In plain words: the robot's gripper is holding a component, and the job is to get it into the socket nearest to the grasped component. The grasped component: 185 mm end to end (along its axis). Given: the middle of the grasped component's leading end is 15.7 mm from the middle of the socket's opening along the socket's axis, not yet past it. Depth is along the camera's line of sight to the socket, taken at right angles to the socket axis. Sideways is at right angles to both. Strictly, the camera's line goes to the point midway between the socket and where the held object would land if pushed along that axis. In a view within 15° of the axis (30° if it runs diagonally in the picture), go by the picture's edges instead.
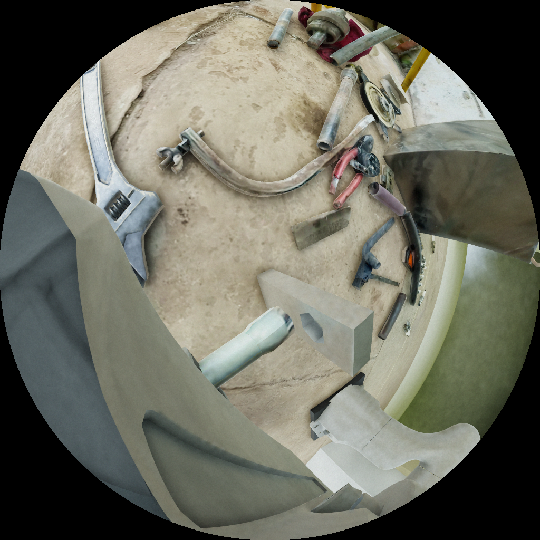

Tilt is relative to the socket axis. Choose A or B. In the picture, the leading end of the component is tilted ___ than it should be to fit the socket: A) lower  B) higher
B
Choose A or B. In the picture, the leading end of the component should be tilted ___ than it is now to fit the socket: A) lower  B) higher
A
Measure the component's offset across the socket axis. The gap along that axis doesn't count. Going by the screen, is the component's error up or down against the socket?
The error is up on the screen.
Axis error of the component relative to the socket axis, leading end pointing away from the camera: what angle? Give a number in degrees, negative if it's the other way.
5
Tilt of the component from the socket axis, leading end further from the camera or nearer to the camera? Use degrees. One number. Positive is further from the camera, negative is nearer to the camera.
5
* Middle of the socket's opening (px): [311, 328]
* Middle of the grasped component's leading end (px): [283, 319]
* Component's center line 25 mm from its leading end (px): [257, 339]
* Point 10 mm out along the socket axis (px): [301, 335]
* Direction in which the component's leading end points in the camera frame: [0.75, -0.46, 0.48]
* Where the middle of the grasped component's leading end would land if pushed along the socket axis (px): [299, 309]
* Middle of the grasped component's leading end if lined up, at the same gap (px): [295, 339]
